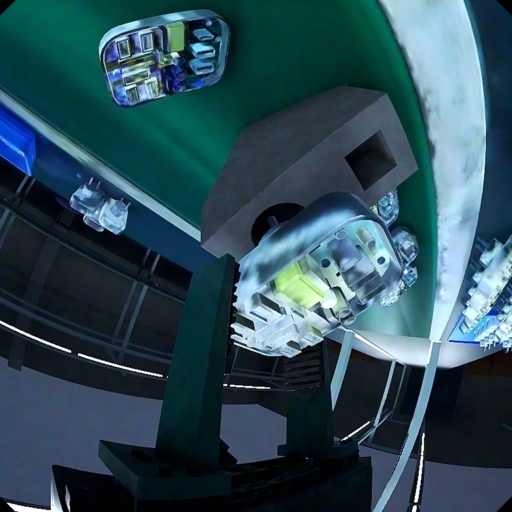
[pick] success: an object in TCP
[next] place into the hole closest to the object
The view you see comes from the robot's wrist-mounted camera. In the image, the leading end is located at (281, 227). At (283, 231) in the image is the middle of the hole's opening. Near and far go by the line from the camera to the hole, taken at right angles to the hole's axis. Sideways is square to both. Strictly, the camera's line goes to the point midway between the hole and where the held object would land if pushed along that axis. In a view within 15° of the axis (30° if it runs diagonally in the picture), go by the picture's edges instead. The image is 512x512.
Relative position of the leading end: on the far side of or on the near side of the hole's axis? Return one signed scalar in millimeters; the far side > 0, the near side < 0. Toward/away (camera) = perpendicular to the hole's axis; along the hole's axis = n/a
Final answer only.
-4.3
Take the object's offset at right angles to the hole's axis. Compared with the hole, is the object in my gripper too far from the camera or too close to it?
It's too close to the camera.
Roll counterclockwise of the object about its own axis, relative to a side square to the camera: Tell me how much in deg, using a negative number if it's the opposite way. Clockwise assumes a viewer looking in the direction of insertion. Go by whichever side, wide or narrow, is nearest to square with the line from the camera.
18
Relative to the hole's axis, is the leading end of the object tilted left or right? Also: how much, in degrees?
0°
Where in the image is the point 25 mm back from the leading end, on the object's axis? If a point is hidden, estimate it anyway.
(293, 254)
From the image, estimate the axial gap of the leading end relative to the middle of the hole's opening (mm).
1.1 mm
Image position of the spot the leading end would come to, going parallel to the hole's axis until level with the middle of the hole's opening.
(280, 226)
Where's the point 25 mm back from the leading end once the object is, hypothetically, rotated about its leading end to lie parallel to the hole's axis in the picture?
(292, 254)
